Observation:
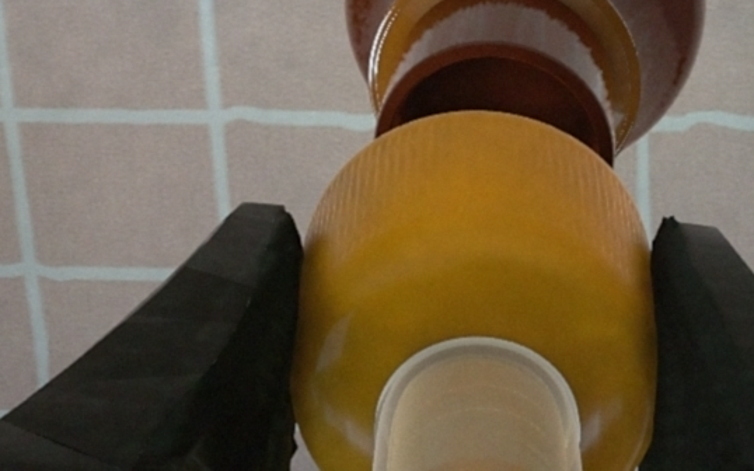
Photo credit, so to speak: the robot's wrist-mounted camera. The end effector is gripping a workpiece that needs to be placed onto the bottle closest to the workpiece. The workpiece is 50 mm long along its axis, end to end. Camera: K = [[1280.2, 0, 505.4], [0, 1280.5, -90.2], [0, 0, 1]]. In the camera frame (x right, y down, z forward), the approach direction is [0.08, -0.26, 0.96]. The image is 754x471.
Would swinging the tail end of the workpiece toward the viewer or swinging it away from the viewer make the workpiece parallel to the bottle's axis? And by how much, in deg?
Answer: 0.1° toward
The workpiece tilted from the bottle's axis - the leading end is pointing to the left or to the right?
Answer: left
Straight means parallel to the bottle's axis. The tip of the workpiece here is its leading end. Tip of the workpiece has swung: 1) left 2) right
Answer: 1
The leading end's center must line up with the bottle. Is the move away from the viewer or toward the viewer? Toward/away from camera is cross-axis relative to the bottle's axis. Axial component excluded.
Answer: toward
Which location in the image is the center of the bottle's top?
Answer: (492, 155)
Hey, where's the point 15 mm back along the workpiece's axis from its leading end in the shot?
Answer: (473, 366)
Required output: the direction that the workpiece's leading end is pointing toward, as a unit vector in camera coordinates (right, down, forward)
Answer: [0.00, -0.27, 0.96]
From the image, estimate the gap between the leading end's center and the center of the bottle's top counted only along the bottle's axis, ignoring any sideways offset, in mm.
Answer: 12.6
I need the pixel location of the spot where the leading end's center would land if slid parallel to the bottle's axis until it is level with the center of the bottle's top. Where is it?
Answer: (488, 202)
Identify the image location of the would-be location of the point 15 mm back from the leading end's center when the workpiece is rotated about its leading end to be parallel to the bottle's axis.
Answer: (458, 363)
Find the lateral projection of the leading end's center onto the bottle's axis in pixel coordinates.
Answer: (480, 215)
